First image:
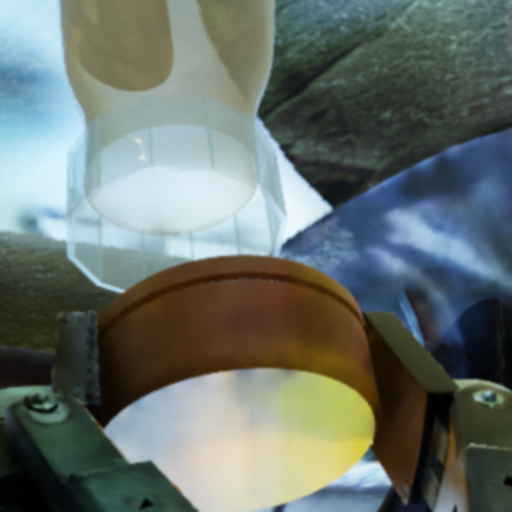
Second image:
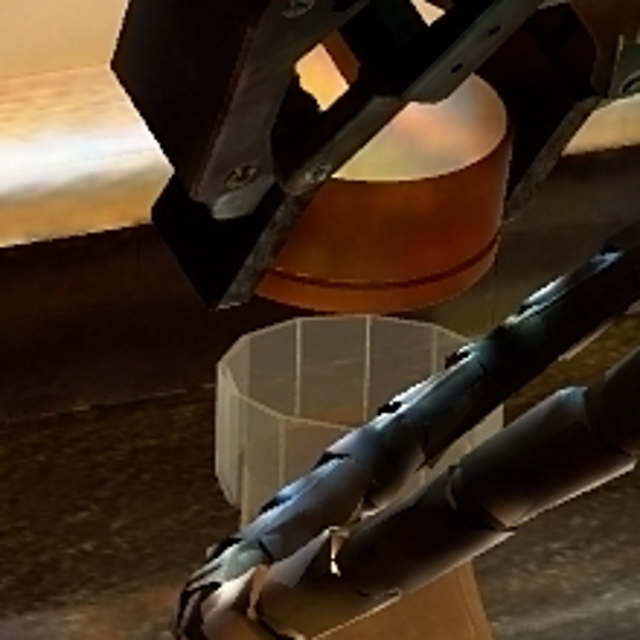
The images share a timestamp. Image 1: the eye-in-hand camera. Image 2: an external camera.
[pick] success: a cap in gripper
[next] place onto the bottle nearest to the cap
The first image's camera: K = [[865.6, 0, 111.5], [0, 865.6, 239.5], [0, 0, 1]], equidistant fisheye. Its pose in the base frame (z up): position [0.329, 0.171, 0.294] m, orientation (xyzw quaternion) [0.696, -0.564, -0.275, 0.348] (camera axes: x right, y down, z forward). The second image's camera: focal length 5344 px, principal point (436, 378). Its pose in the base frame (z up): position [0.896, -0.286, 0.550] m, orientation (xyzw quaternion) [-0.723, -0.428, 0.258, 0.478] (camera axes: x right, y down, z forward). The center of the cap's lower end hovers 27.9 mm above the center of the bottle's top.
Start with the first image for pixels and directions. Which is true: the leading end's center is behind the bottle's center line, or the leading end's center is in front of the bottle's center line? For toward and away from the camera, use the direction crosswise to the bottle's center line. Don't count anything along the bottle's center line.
In front

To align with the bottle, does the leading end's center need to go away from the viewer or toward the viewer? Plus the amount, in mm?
Away, 0.9 mm

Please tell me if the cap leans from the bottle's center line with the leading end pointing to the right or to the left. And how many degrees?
Left, 1°

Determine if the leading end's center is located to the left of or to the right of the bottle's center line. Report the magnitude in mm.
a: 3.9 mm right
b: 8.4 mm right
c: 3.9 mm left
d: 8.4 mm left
b

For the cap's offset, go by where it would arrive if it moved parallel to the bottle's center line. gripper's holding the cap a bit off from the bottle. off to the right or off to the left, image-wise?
to the right

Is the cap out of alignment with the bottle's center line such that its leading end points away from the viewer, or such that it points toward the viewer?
Away
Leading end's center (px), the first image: (226, 347)
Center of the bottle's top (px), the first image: (176, 239)
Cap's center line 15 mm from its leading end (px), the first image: (234, 410)
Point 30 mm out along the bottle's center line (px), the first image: (184, 362)
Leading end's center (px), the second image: (336, 232)
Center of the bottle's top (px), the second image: (360, 370)
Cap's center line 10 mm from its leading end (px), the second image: (344, 179)
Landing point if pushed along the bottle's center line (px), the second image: (332, 386)
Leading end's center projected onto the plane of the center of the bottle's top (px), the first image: (215, 233)

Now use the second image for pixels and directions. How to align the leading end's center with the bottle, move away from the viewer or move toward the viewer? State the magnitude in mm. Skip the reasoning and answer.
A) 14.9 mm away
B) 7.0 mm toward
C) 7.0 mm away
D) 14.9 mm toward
C
